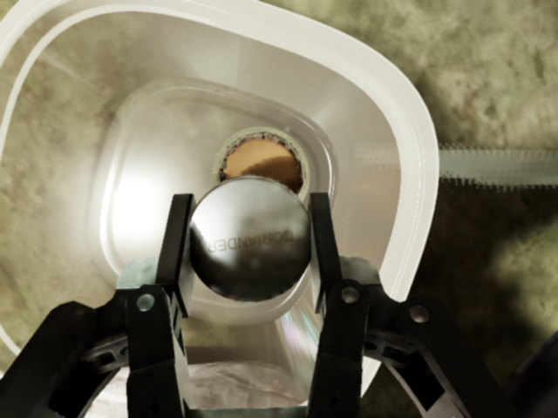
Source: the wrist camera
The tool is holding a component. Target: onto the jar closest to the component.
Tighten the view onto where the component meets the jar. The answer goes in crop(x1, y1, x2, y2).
crop(80, 100, 360, 380)
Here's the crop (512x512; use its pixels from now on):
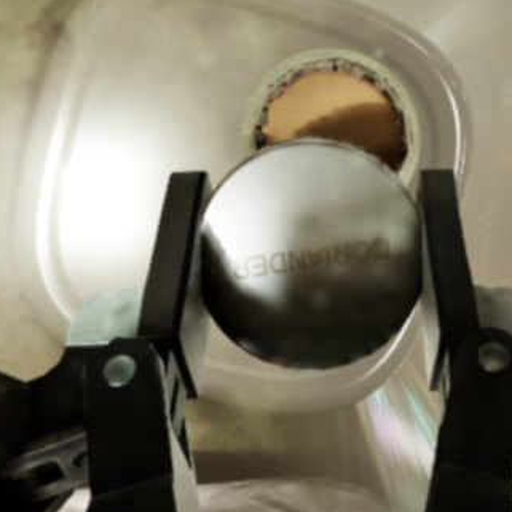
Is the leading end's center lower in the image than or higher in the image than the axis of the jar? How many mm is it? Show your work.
Leading end at (313, 246), jar at (330, 145)
Gap along the axis ≈ 8.2 mm
Pushed straight on, it lands at (314, 237)
Its miss has a component of 92.3 px down in the image
Scale that way ≈ 4.65 px/mm
Offset = 92.3 / 4.65 = 19.8 mm
Answer: lower, 19.8 mm
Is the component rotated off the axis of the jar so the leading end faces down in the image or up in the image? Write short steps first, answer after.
Leading end at (313, 246)
10 mm back along its center line: (311, 254)
If it were straight, that would be at (311, 257)
The difference has a component of 3.5 px up in the image
At about 5.11 px/mm, that's 3.5 / 5.11 = 0.7 mm
Its back end leans asin(0.7 / 10) = 4° that way, so its leading end points down in the image
Answer: down
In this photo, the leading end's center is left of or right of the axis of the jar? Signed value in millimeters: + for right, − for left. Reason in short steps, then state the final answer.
Leading end at (313, 246), jar at (330, 145)
Gap along the axis ≈ 8.2 mm
Pushed straight on, it lands at (314, 237)
Its miss has a component of 16.5 px left
Scale that way ≈ 4.7 px/mm
Offset = 16.5 / 4.7 = 3.5 mm
Answer: -3.5
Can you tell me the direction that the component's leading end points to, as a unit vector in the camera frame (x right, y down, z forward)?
[-0.03, -0.09, 1.00]
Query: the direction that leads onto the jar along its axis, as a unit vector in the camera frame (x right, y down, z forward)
[-0.03, -0.16, 0.99]
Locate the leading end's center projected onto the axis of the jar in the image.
(329, 148)
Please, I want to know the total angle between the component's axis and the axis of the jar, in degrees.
4°
